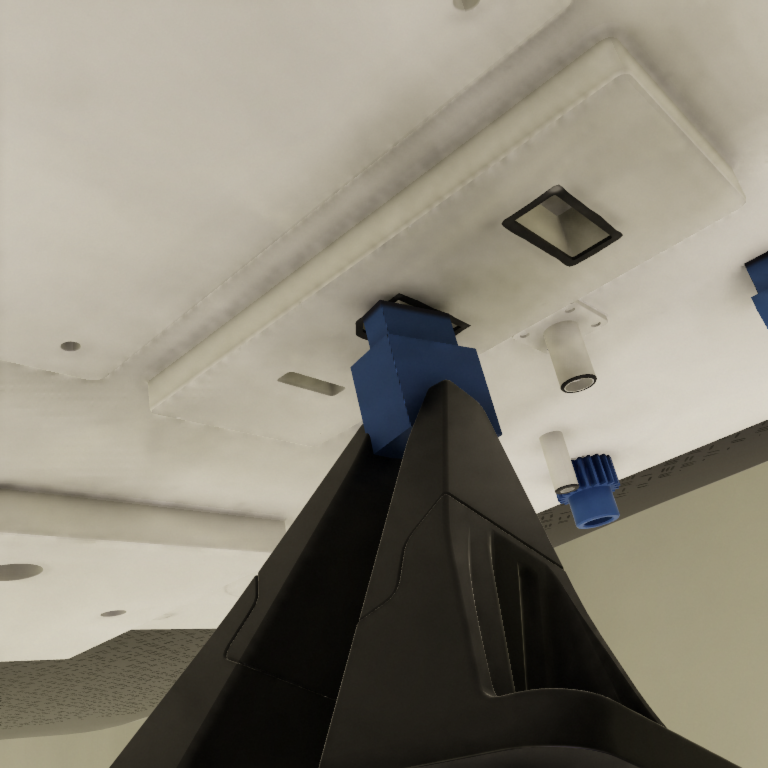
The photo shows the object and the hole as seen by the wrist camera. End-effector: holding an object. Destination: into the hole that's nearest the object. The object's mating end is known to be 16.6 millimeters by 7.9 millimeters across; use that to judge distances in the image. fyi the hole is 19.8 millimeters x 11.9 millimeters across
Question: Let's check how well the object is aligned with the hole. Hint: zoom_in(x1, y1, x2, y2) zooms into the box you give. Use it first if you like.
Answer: zoom_in(270, 200, 470, 400)
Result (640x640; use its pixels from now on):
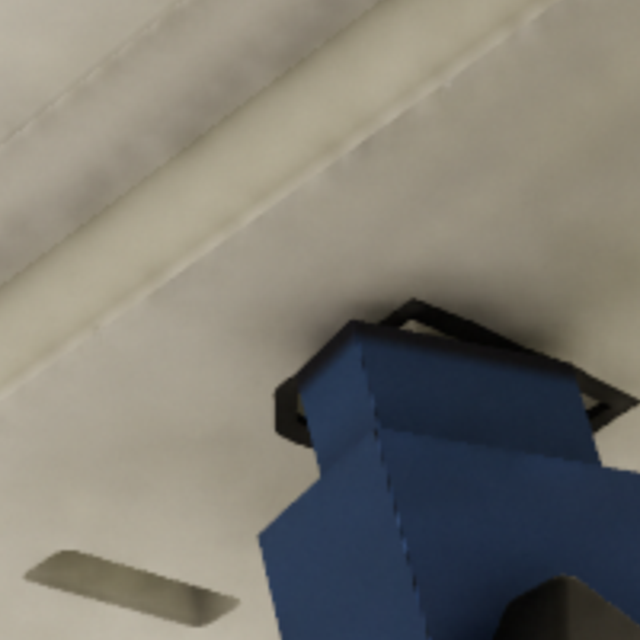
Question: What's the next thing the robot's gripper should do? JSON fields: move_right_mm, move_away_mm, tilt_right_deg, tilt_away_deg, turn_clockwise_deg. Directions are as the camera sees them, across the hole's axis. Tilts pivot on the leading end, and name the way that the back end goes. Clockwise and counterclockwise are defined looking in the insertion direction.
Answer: {"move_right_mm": 0.6, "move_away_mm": 7.9, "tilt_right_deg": -1, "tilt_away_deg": 0, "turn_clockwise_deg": 12}
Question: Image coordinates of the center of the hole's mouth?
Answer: [444, 409]
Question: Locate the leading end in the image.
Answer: [426, 377]
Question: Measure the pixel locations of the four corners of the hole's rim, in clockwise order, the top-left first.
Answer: [268, 412], [411, 318], [613, 406], [473, 489]
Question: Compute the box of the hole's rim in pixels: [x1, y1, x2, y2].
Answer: [268, 318, 613, 489]
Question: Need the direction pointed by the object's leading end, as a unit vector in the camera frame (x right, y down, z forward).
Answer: [-0.22, -0.87, 0.44]
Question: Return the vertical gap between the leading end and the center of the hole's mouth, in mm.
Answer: 2.0 mm
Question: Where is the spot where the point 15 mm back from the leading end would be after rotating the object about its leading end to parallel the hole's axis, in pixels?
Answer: [480, 601]
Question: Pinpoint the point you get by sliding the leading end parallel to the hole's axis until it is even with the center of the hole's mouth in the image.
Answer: [419, 349]
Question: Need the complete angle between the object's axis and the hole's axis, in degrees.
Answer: 1°
